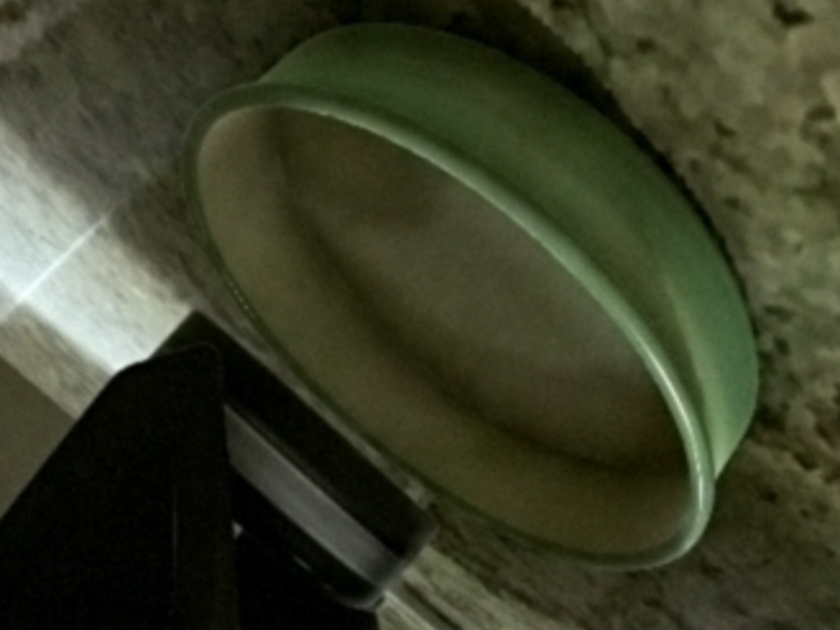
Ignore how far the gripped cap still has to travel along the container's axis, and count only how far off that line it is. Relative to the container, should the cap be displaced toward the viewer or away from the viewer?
Toward the viewer
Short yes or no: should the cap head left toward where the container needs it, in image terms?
No
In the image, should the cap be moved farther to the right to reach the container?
Yes
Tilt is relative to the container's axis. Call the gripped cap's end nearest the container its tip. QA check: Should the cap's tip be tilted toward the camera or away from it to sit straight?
The tip should be tilted 16° away from the camera.
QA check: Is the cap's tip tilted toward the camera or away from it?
The tip is tilted 16° toward the camera.
